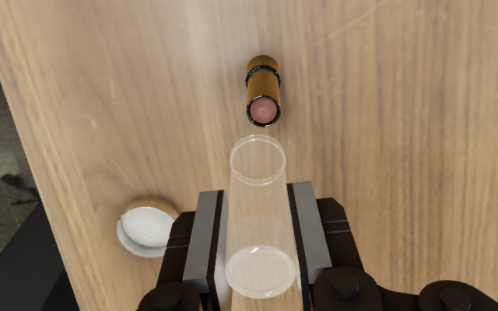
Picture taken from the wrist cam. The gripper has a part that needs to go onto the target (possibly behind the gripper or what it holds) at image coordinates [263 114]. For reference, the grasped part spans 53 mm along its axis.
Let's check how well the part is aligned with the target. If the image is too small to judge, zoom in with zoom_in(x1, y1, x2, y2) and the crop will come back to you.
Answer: zoom_in(150, 20, 340, 210)
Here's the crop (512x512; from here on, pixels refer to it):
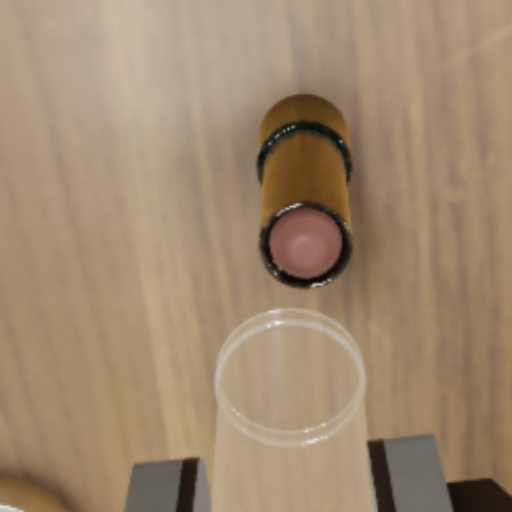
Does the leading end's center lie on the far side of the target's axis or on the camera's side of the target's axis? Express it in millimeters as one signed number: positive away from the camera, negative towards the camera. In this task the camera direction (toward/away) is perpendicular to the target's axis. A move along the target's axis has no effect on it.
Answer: -4.3
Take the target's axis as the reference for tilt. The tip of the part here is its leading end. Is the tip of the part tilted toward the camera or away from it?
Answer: toward
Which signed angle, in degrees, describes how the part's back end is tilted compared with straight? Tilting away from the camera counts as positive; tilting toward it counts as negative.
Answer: +5°
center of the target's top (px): (305,254)
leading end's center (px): (289,371)
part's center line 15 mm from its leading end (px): (291,442)
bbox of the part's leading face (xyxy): [216, 307, 362, 432]
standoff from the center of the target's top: 48.6 mm
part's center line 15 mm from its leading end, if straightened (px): (289,433)
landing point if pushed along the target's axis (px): (291,228)
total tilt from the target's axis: 5°
